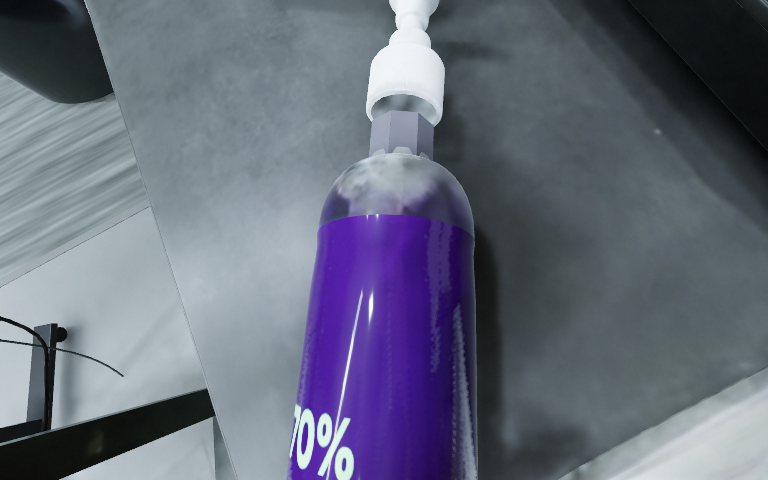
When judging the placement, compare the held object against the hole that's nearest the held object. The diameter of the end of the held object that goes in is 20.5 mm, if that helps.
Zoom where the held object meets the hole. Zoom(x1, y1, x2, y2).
zoom(260, 20, 630, 390)
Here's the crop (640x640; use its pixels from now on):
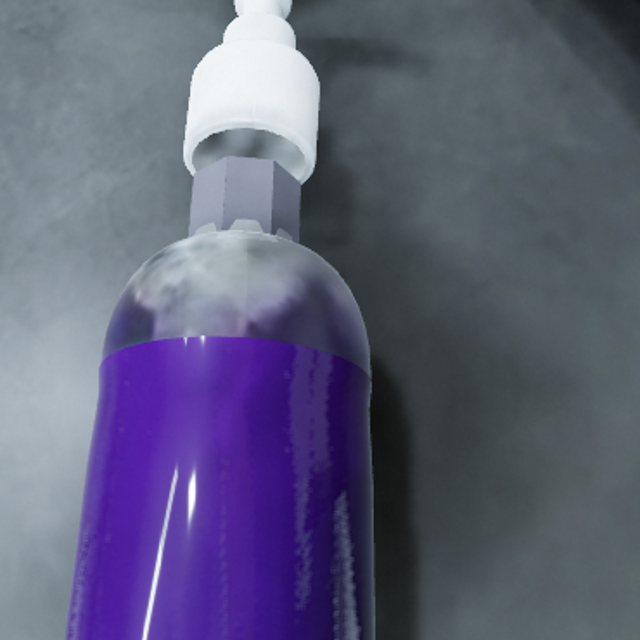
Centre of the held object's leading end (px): [245, 190]
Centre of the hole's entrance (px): [248, 164]
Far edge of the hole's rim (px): [245, 194]
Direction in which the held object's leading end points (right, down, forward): [0.06, -0.95, 0.30]
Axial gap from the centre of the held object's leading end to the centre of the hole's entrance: 8 mm
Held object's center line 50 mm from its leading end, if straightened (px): [223, 442]
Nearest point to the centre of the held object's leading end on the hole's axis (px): [245, 198]
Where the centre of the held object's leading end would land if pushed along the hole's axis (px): [248, 156]
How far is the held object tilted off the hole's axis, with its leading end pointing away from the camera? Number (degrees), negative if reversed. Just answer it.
4.1
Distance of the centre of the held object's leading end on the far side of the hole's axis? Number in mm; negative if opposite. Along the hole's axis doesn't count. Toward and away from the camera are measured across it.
-3
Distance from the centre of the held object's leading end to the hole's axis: 3 mm
